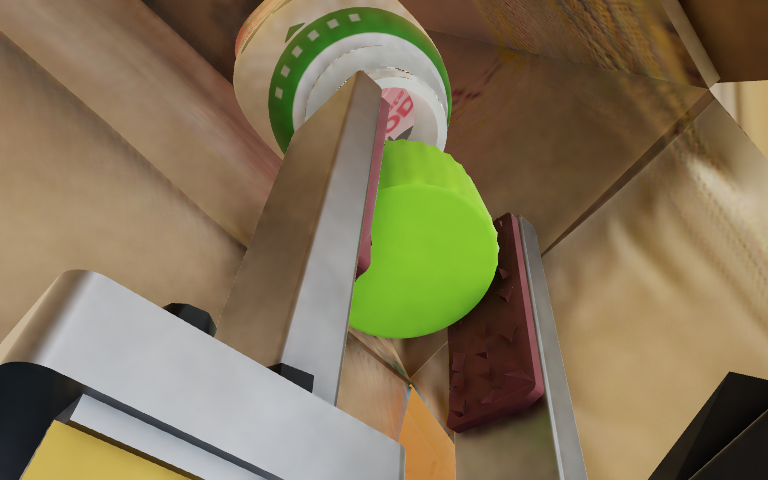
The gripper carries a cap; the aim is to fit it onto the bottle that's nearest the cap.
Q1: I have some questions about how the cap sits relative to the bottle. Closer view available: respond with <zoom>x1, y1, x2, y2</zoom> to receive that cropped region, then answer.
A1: <zoom>240, 0, 640, 400</zoom>
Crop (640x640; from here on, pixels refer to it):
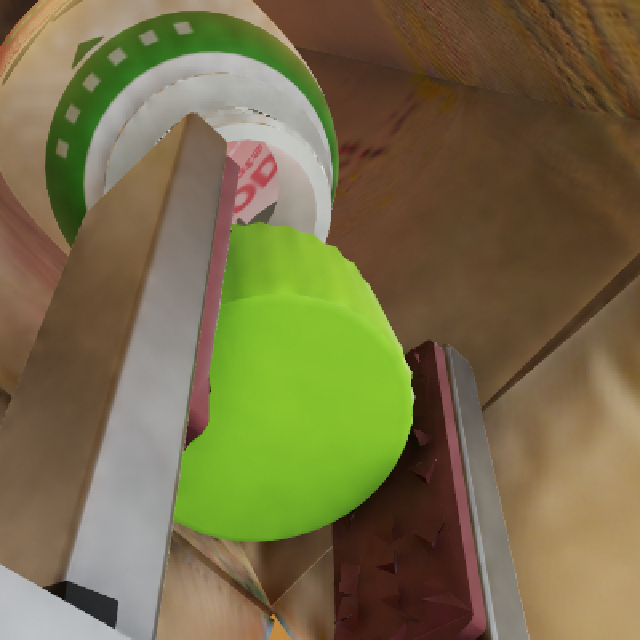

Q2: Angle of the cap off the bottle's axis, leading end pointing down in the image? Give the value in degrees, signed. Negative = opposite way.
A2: -7

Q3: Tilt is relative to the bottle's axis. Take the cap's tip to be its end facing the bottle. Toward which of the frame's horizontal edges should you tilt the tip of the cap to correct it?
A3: Toward the bottom edge

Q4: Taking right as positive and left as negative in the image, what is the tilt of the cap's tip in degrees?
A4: 6°

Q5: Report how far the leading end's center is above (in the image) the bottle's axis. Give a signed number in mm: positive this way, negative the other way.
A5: -9.9

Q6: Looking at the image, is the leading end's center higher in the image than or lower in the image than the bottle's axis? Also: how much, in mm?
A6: Lower, 9.9 mm
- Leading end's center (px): (247, 351)
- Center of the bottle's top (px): (243, 217)
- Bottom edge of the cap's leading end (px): (244, 463)
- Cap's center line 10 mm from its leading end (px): (260, 396)
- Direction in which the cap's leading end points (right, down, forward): [-0.12, -0.51, 0.85]
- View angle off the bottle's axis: 19°
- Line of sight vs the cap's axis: 30°
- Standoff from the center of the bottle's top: 23.3 mm
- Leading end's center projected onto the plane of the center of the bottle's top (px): (207, 290)
